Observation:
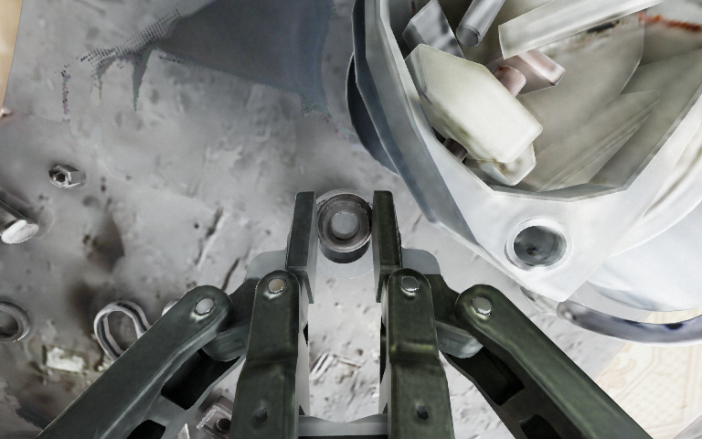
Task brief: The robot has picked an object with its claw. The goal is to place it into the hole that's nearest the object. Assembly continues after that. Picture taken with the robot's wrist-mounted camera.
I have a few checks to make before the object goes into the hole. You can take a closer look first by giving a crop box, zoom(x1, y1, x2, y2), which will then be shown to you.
zoom(260, 140, 430, 310)
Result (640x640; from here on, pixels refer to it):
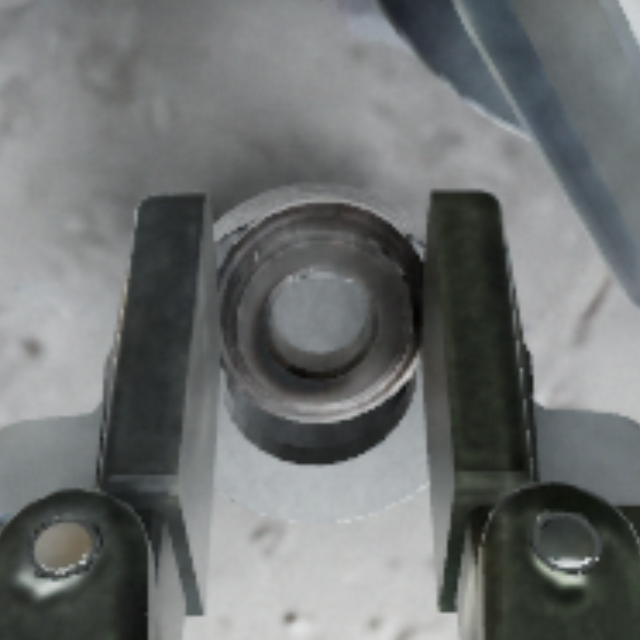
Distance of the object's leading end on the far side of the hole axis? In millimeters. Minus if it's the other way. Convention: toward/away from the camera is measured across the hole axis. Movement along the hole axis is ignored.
-12.7
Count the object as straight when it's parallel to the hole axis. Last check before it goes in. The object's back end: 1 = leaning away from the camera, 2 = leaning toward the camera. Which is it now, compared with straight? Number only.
2
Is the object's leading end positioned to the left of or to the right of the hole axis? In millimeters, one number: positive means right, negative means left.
+0.3
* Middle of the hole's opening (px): (318,373)
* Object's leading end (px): (320,305)
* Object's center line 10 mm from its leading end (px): (320,322)
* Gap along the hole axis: 12.2 mm
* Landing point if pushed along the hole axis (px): (320,279)
